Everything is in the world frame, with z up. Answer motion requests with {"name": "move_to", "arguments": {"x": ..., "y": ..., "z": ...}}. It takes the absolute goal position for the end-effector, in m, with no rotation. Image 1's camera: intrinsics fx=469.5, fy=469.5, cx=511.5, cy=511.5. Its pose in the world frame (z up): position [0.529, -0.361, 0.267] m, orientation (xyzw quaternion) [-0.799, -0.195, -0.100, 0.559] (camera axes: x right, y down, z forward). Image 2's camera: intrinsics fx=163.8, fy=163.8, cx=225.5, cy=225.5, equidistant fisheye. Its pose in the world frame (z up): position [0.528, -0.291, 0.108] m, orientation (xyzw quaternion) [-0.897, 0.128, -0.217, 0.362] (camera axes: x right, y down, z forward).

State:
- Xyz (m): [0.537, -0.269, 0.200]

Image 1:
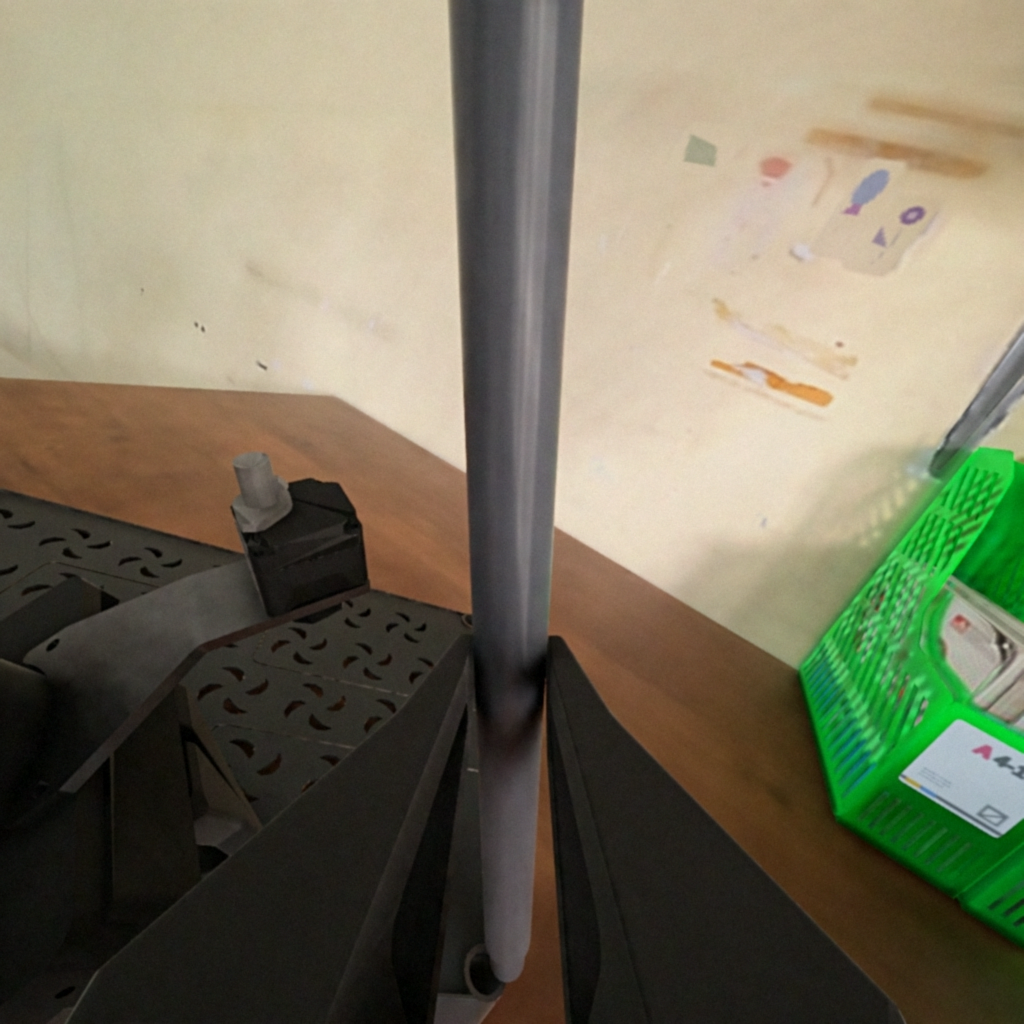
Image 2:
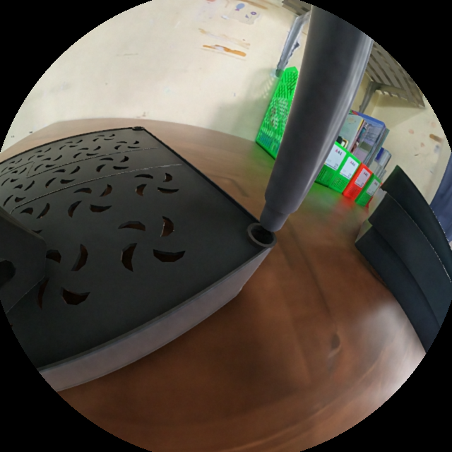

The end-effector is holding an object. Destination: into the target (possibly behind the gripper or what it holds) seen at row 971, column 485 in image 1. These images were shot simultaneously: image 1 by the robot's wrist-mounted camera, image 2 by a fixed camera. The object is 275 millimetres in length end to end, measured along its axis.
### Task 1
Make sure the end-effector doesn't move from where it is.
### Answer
{"name": "move_to", "arguments": {"x": 0.537, "y": -0.269, "z": 0.200}}
